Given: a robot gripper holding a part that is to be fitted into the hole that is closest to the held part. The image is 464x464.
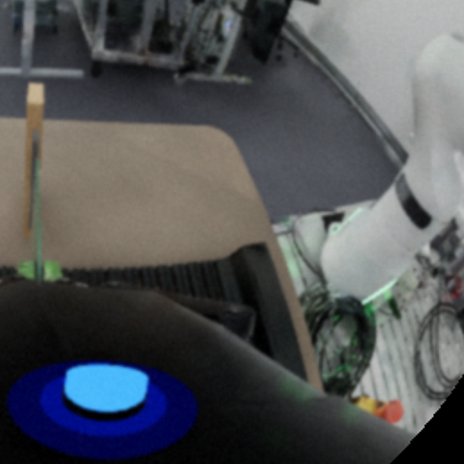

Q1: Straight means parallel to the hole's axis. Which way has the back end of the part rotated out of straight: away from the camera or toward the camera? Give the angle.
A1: Toward the camera, 4°

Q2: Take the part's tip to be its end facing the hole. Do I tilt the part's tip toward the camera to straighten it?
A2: Yes.

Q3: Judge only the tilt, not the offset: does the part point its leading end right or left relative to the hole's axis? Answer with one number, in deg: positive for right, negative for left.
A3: -1

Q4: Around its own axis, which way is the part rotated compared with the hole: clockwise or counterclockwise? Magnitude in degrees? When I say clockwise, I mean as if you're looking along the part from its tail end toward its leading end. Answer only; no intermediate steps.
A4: clockwise, 2 degrees

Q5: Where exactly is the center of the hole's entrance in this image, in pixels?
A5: [33, 185]

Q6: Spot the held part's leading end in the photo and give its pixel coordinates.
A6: [34, 204]

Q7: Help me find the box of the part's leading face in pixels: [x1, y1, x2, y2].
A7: [30, 159, 38, 243]

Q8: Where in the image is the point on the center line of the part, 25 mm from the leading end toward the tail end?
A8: [34, 224]

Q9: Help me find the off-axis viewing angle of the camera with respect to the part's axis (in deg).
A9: 35 degrees

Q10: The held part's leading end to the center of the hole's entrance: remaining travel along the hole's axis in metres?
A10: Can't tell exactly at this size: probably 0.017 to 0.047 m. A closer look would settle it.

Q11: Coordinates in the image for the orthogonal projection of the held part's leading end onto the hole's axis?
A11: [33, 202]

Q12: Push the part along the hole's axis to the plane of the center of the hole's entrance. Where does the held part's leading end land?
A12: [34, 187]
